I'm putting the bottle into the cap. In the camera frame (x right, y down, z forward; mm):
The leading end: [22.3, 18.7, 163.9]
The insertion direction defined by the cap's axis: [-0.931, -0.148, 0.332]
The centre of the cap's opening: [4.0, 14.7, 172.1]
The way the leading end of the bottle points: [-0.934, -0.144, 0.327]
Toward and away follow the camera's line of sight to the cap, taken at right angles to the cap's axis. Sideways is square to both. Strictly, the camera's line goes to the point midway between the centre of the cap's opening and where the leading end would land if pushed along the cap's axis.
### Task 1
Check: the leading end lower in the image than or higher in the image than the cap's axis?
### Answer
lower
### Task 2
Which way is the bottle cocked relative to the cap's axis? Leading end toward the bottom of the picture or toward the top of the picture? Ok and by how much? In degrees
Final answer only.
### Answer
0°
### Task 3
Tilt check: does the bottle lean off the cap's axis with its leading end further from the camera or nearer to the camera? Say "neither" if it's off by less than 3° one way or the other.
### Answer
neither
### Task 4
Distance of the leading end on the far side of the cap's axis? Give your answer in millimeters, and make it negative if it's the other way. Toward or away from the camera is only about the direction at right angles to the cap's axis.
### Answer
-1.5
